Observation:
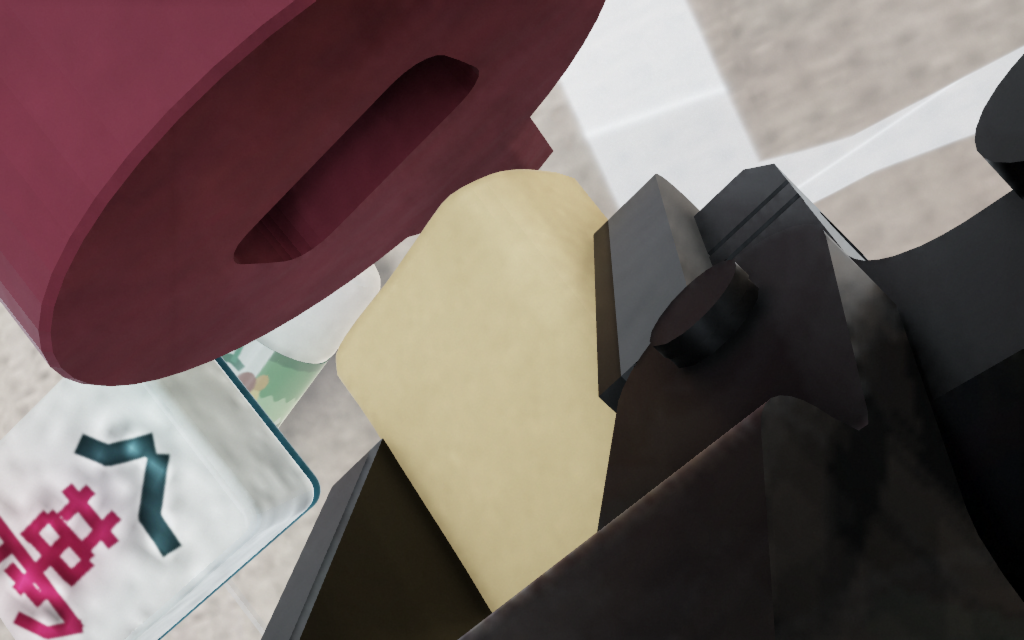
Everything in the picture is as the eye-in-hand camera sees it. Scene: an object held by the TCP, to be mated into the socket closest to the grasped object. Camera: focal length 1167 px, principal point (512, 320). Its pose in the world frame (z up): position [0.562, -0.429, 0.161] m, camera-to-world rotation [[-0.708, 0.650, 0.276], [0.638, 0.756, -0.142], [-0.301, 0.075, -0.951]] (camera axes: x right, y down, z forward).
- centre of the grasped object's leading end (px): (446, 267)
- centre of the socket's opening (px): (358, 165)
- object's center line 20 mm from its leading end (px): (575, 446)
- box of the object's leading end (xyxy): [329, 159, 565, 364]
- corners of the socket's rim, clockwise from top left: (427, 47), (490, 73), (303, 261), (216, 265)
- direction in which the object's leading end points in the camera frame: [-0.54, -0.73, 0.42]
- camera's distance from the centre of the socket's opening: 10.7 cm
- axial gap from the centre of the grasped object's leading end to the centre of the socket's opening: 13 mm
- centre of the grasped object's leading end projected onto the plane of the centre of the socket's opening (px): (356, 159)

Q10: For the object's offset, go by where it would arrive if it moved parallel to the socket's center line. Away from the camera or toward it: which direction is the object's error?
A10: Toward the camera.

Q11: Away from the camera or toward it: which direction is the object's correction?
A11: Away from the camera.

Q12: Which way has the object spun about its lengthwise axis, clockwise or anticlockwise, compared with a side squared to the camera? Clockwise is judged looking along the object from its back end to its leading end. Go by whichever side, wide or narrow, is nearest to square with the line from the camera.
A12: anticlockwise

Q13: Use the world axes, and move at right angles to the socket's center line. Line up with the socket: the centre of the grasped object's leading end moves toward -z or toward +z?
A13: -z

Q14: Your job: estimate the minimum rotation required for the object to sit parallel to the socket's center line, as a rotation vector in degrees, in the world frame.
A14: [-17, 0, -1]

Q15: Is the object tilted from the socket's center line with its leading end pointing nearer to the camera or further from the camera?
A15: further

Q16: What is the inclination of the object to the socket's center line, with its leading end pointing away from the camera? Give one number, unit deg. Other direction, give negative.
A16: 16

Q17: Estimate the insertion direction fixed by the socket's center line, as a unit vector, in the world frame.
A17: [0.00, -1.00, 0.00]

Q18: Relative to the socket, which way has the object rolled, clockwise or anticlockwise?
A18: anticlockwise

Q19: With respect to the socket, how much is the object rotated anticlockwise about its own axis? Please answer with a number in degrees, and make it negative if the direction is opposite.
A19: 16

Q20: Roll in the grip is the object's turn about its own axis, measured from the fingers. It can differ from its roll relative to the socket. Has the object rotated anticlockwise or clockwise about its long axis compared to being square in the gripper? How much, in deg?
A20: anticlockwise, 15 deg

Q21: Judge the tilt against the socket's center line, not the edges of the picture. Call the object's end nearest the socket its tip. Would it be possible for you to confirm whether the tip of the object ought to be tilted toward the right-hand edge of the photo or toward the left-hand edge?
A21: It ought to be tilted toward the left-hand edge.
